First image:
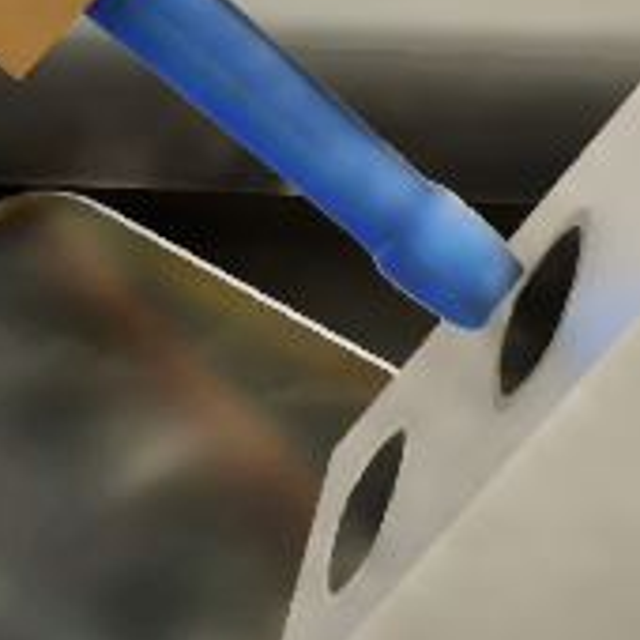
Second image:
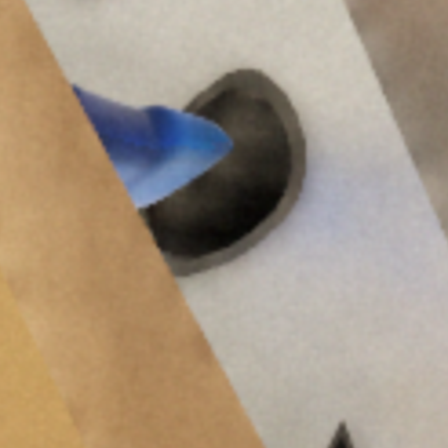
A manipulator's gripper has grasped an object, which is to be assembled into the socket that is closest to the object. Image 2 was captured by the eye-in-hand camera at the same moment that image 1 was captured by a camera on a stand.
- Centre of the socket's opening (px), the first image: (537, 313)
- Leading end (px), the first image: (507, 306)
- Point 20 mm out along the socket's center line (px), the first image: (257, 163)
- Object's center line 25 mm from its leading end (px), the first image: (199, 48)
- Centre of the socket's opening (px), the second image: (214, 175)
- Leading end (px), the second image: (190, 169)
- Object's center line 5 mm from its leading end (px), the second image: (149, 161)
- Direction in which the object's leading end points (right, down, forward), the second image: [0.60, 0.22, 0.77]
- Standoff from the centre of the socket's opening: 1.9 mm
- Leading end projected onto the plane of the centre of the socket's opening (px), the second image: (209, 173)
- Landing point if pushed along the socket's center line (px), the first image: (533, 320)

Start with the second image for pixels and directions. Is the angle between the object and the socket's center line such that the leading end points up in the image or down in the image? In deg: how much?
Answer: 0 deg

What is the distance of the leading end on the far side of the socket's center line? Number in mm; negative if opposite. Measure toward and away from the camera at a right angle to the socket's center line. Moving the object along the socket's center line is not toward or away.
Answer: 0.5

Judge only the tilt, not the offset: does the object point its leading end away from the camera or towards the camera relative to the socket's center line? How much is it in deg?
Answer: Away, 12 deg
